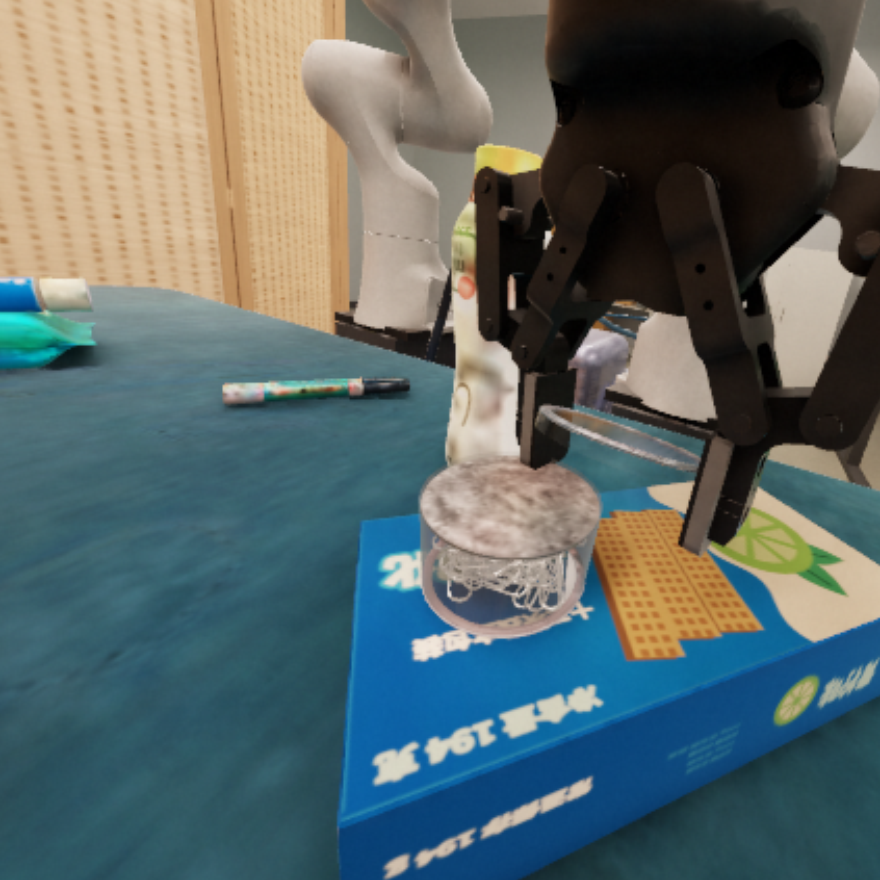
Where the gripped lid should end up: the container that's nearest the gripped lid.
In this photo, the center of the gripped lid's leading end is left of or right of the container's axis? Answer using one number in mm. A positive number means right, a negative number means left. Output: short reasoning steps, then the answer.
Lower end at (619, 451), container at (514, 496)
Gap along the axis ≈ 16.8 mm
Pushed straight on, it lands at (611, 494)
Its miss has a component of 95.6 px right
Scale that way ≈ 2.95 px/mm
Offset = 95.6 / 2.95 = 32.4 mm
So: +32.4
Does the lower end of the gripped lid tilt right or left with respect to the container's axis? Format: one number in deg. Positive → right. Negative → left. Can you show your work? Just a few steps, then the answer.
Lower end at (619, 451)
10 mm back along its center line: (628, 423)
If it were straight, that would be at (624, 424)
The difference has a component of 5.4 px right
At about 2.98 px/mm, that's 5.4 / 2.98 = 1.8 mm
Its tail end leans asin(1.8 / 10) = 10° that way, so its lower end points left
So: -10
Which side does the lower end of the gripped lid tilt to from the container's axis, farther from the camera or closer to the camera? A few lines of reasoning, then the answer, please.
Lower end at (619, 451)
10 mm back along its center line: (628, 423)
If it were straight, that would be at (624, 424)
The difference has a component of 2.9 px farther from the camera
At about 1.14 px/mm, that's 2.9 / 1.14 = 2.5 mm
Its tail end leans asin(2.5 / 10) = 14° that way, so its lower end points closer to the camera
So: closer
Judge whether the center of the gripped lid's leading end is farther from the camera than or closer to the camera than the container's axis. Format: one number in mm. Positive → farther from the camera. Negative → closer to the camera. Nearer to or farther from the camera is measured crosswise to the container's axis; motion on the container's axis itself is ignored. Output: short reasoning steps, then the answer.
Lower end at (619, 451), container at (514, 496)
Gap along the axis ≈ 16.8 mm
Pushed straight on, it lands at (611, 494)
Its miss has a component of 16.4 px farther from the camera
Scale that way ≈ 1.62 px/mm
Offset = 16.4 / 1.62 = 10.1 mm
So: +10.1
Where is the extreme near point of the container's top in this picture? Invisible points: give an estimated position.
(491, 558)
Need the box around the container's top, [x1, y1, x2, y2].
[418, 455, 602, 559]
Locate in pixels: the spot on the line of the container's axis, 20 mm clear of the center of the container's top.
(520, 441)
